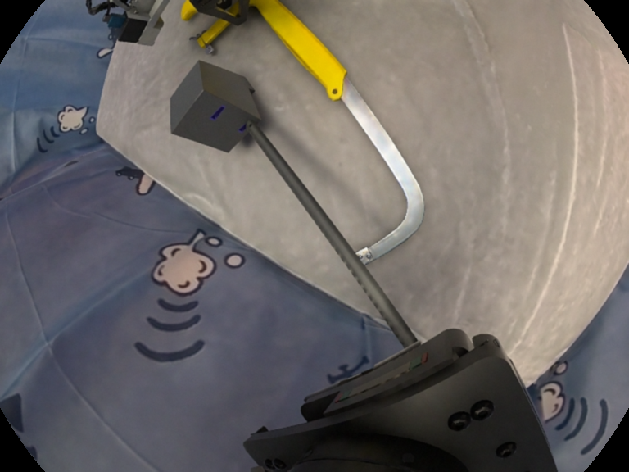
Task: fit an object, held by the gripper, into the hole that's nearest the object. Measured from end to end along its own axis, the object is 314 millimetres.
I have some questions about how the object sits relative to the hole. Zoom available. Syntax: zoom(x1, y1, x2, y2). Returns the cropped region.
zoom(210, 70, 310, 170)
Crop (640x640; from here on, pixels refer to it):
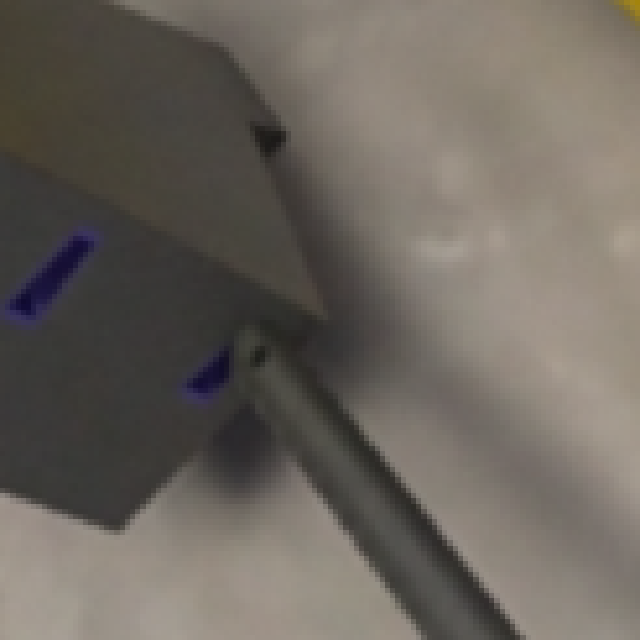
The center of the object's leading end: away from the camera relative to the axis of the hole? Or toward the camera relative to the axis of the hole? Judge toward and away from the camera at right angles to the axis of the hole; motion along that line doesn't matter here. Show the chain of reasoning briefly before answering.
Leading end at (241, 333), hole at (230, 361)
Gap along the axis ≈ 0.6 mm
Pushed straight in, it lands at (241, 331)
Its miss has a component of 25.1 px toward the camera
Scale that way ≈ 4.71 px/mm
Offset = 25.1 / 4.71 = 5.3 mm
=> toward
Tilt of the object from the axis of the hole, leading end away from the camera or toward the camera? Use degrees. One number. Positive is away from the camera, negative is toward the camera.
+3
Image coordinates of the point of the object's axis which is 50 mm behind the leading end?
(395, 535)
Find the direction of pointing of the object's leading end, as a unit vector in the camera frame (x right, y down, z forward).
[-0.55, -0.78, 0.31]
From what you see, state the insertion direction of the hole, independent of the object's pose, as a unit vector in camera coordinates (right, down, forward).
[-0.37, -0.88, 0.29]
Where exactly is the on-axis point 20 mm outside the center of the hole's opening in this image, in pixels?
(261, 451)
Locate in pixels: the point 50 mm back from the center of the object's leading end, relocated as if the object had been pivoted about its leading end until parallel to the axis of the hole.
(329, 579)
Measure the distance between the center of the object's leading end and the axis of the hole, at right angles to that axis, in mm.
6.1 mm
